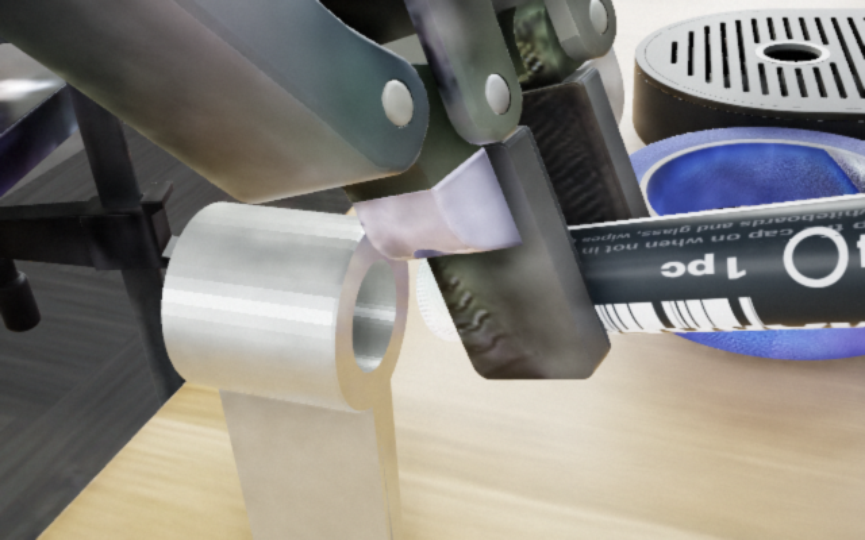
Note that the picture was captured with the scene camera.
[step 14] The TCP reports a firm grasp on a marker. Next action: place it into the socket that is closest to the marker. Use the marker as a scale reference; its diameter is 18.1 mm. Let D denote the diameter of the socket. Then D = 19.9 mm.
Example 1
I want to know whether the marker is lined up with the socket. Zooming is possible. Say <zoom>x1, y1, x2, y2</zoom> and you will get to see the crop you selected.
<zoom>270, 0, 810, 540</zoom>
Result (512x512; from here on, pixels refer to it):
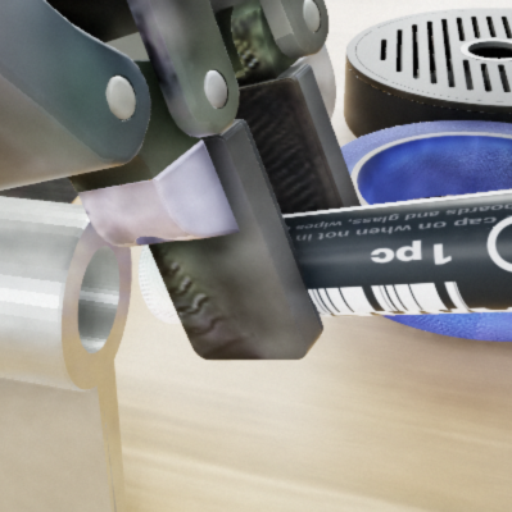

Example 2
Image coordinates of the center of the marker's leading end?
(170, 274)

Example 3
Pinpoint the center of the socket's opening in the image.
(99, 299)

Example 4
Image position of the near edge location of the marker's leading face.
(137, 272)

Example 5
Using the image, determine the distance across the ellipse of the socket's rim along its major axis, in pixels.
108

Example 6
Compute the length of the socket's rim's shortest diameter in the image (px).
39

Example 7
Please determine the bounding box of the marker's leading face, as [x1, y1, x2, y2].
[137, 225, 200, 323]

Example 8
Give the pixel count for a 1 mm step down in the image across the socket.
5.4

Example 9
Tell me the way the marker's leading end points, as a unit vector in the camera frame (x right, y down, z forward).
[-0.75, 0.07, 0.65]

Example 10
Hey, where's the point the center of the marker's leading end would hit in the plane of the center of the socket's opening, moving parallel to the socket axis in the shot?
(111, 267)

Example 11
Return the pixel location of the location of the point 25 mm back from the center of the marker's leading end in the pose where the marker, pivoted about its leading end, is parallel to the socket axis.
(304, 291)

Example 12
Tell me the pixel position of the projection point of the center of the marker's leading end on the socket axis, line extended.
(159, 308)

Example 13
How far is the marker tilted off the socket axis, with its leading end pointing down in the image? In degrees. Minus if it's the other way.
8

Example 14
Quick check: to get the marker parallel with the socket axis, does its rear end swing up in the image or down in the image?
Down

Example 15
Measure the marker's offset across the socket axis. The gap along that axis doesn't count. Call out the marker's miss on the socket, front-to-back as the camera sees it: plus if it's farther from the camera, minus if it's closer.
+4.0 mm

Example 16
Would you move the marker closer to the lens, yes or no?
Yes

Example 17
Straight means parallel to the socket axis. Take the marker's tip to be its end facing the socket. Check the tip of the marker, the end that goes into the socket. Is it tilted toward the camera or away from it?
Away from it
